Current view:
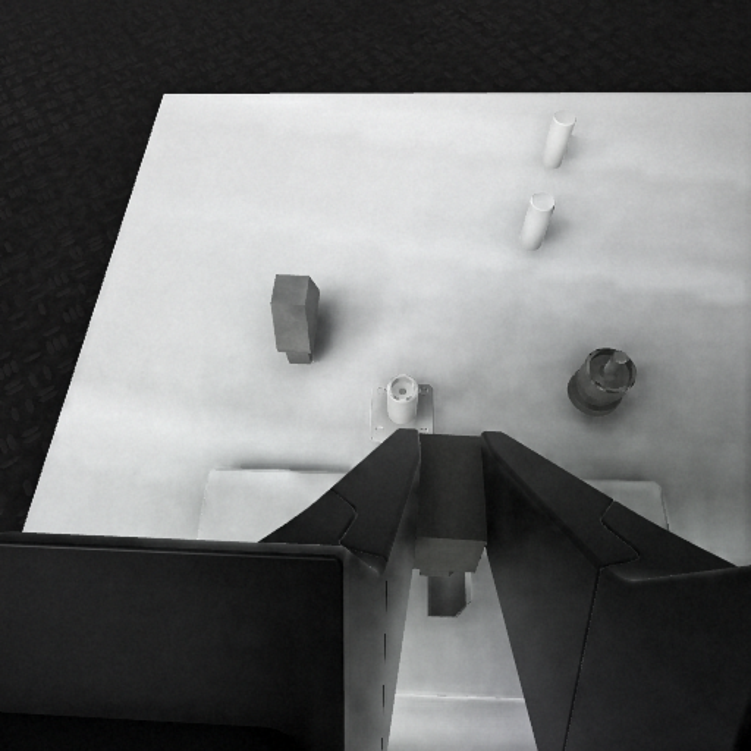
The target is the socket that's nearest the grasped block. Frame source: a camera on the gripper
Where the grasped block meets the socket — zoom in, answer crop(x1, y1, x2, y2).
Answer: crop(290, 420, 540, 670)
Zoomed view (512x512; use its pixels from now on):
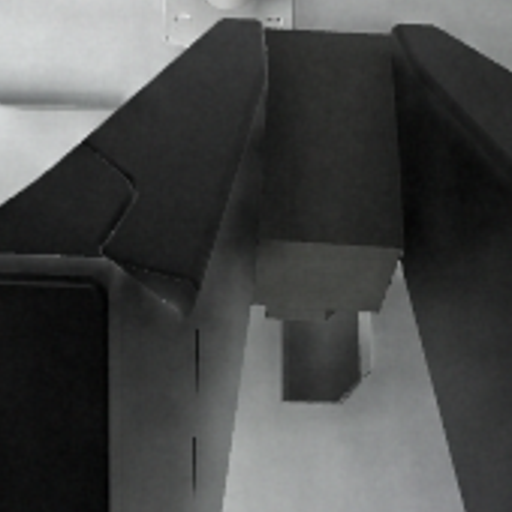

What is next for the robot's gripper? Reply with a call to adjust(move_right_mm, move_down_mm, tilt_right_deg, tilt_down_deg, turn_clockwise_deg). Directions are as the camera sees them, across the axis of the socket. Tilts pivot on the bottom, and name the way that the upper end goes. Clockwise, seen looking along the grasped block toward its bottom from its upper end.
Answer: adjust(3.1, 5.5, -1, 11, 0)

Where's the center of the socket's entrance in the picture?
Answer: x=325, y=316

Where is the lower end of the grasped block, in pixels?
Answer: x=305, y=243

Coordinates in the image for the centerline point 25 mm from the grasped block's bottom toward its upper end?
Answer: x=327, y=137

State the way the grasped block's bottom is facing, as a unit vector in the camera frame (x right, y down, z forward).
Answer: [0.01, 0.62, 0.79]

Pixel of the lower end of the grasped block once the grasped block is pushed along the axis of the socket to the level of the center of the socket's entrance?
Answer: x=296, y=267
